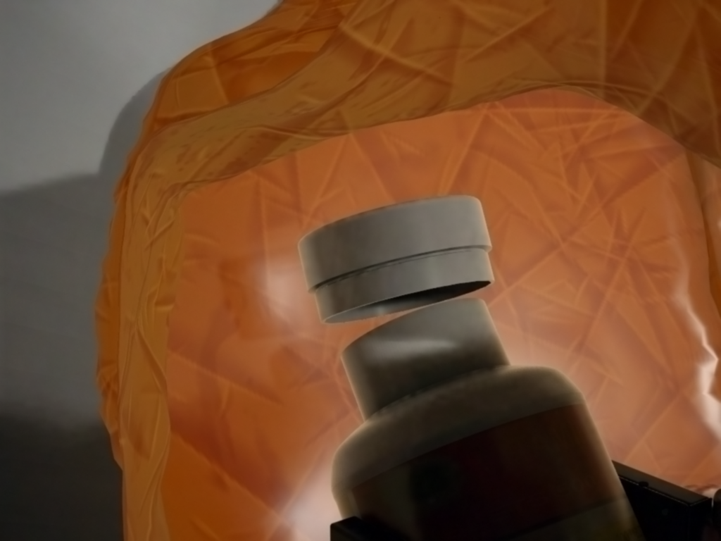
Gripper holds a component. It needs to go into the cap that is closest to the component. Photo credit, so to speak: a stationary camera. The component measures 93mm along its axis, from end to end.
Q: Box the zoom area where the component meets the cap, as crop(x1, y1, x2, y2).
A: crop(110, 111, 540, 541)
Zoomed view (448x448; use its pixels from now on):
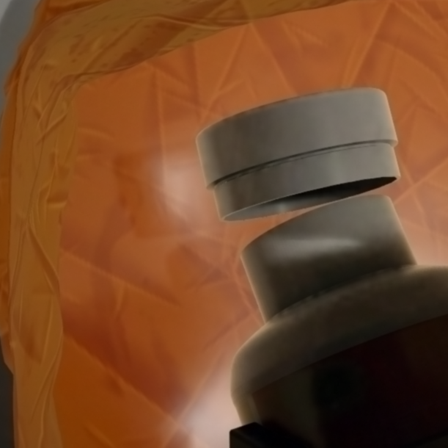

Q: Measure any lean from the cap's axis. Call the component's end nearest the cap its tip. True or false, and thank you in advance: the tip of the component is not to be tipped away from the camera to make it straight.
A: True

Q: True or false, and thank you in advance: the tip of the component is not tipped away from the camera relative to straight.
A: False

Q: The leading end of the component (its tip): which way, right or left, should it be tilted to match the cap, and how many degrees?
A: Right, 8°

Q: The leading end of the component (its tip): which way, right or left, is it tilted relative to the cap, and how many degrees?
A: Left, 8°

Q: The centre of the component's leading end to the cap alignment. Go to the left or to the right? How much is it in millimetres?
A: right, 0.3 mm

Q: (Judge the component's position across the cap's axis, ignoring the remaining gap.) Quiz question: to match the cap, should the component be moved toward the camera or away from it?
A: Toward it

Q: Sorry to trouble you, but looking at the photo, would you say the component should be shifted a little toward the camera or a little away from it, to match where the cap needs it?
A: toward

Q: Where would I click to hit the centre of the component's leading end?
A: [315, 229]

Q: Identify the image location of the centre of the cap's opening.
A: [310, 199]

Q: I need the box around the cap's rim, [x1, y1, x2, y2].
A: [223, 176, 396, 220]

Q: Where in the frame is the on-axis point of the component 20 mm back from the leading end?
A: [351, 321]

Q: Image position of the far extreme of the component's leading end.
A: [321, 245]

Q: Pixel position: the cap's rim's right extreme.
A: [396, 178]

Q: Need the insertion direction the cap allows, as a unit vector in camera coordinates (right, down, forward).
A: [-0.23, -0.96, 0.13]

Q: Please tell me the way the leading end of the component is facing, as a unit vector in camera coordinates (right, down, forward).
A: [-0.34, -0.89, 0.30]

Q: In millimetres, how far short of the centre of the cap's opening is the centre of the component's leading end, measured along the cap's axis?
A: 5.8 mm

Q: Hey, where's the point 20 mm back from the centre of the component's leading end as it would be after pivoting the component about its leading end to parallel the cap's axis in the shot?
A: [339, 326]

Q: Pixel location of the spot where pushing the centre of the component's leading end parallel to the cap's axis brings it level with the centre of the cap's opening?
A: [309, 201]
